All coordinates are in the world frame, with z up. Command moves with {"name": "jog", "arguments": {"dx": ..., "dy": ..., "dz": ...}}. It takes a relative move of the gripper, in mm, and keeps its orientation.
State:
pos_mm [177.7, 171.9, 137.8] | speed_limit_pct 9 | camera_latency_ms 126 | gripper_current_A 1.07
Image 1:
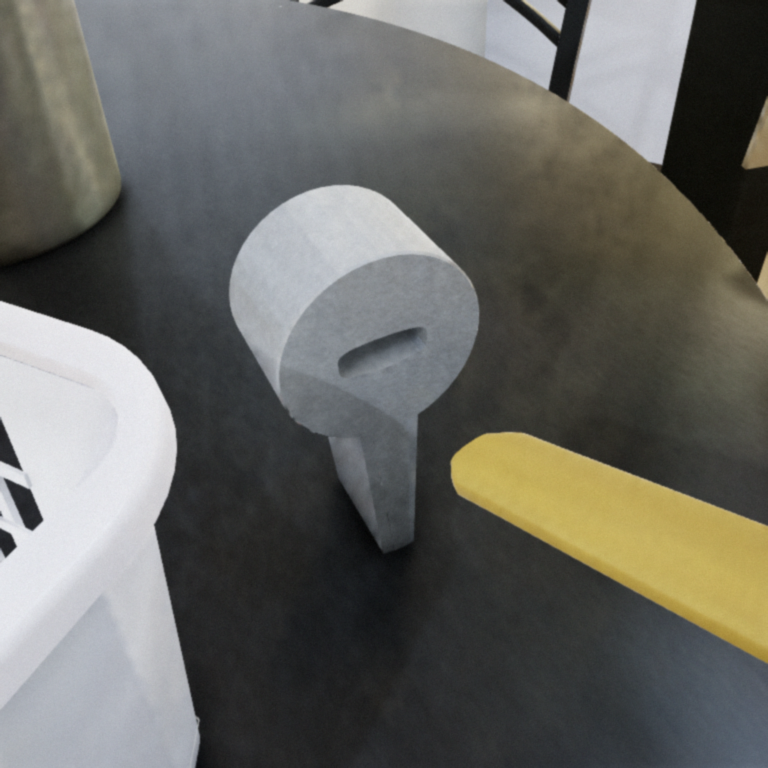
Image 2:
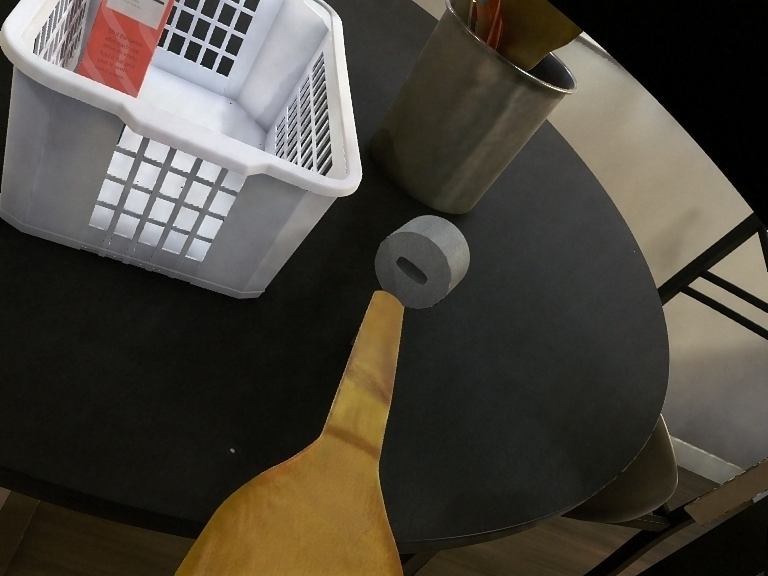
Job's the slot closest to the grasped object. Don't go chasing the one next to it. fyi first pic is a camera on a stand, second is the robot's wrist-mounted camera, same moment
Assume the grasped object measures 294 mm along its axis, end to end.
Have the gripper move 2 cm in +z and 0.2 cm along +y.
{"name": "jog", "arguments": {"dx": 0.0, "dy": 2.0, "dz": 20.0}}
